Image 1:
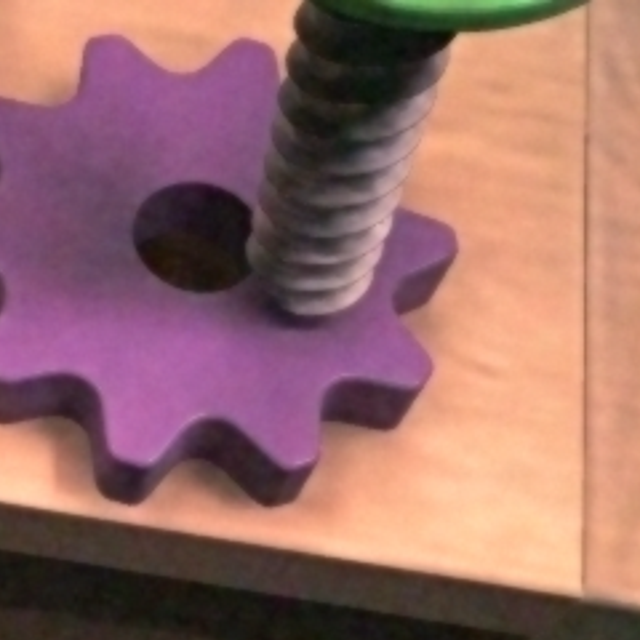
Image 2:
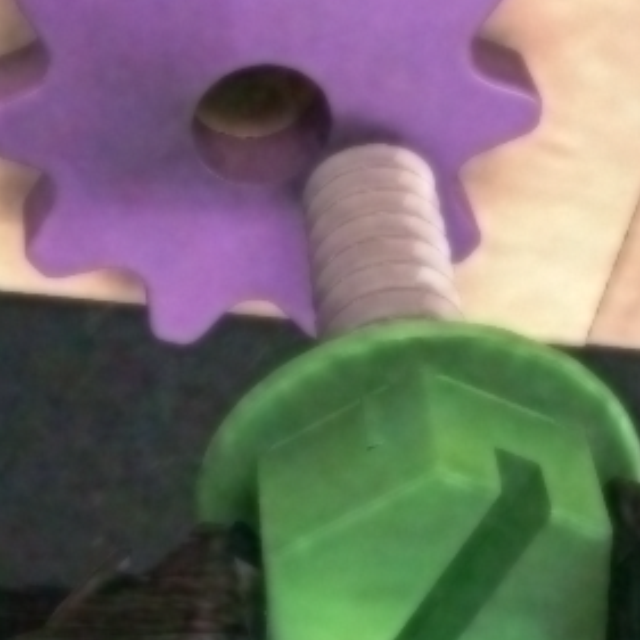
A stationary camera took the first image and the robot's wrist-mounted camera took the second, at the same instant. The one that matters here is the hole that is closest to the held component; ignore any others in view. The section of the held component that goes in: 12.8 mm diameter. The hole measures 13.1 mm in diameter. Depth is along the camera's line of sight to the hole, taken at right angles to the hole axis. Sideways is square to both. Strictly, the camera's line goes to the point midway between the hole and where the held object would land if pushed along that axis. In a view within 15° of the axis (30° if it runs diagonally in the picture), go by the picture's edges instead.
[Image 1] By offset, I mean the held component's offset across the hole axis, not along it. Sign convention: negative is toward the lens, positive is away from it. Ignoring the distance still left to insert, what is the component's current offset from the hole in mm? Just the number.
-1.1
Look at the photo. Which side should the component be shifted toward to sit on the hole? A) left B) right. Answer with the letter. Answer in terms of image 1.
A
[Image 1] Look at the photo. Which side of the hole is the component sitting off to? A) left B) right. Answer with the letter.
B
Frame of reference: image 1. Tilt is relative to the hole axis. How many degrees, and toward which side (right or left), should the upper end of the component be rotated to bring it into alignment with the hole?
5° to the right
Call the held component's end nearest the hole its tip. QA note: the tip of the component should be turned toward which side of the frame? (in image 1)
Left
